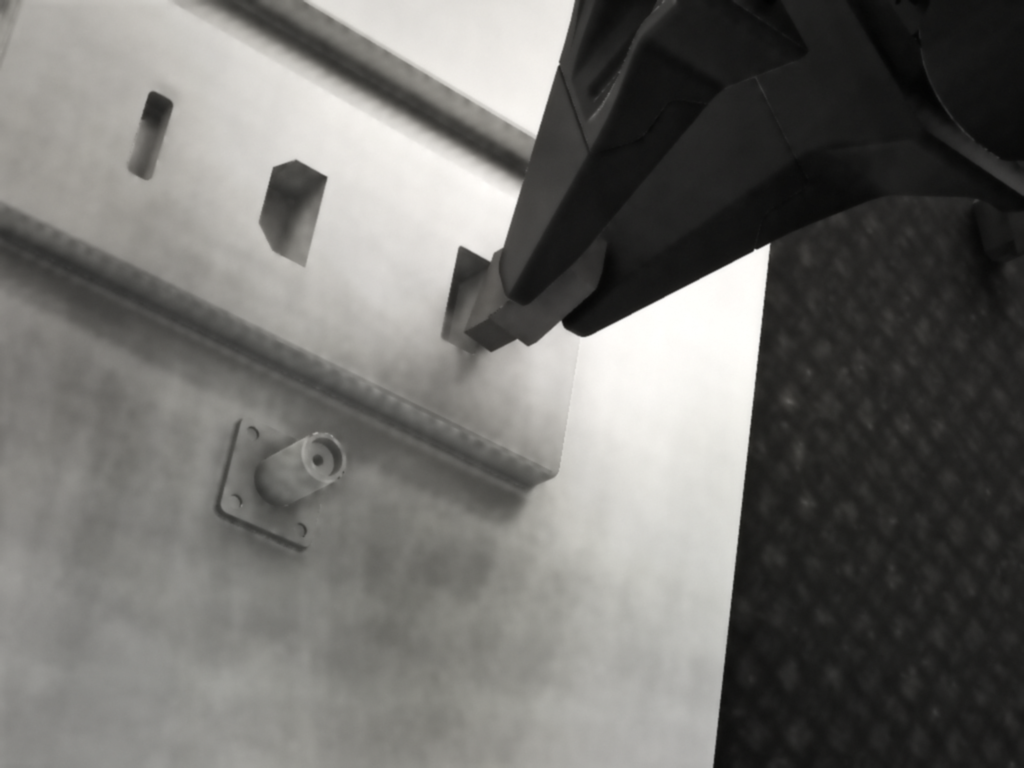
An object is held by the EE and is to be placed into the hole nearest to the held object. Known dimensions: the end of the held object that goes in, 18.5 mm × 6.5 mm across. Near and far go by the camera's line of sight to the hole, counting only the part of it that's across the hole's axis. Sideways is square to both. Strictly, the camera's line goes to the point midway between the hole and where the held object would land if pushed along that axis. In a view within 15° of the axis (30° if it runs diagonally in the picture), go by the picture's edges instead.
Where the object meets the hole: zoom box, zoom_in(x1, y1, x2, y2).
zoom_in(370, 200, 570, 400)
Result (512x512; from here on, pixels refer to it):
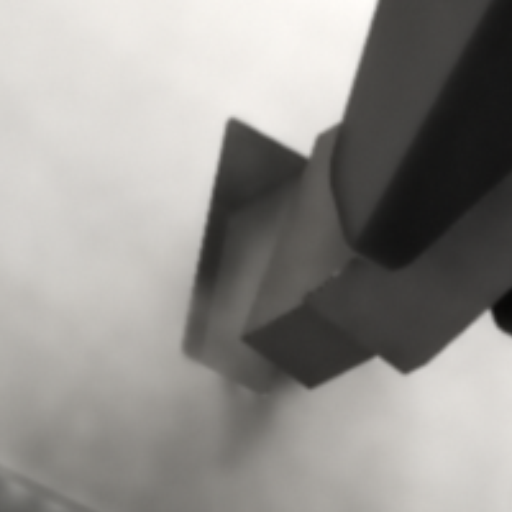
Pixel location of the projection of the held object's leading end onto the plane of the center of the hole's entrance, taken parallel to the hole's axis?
(290, 274)
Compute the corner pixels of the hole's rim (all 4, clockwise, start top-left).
(229, 114), (314, 161), (269, 398), (180, 352)
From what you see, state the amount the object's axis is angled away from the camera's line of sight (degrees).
42 degrees
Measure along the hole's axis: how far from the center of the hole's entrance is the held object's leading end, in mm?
3 mm
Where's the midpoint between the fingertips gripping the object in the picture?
(440, 262)
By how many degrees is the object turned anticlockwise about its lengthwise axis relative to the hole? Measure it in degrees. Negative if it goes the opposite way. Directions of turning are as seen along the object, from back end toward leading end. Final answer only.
-9
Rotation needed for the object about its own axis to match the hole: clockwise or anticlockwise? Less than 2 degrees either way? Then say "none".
Anticlockwise
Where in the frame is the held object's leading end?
(314, 260)
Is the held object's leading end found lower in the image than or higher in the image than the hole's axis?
Lower
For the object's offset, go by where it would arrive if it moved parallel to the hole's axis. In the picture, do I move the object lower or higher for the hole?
Move it higher in the picture.
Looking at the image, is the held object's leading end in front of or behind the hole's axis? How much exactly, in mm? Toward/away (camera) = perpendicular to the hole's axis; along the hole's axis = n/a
Behind, 3 mm
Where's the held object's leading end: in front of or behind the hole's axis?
Behind
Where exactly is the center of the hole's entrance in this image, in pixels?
(248, 255)
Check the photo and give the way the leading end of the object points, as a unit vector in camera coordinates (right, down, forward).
[-0.60, 0.29, 0.74]
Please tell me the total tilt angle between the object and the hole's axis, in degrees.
1 degree
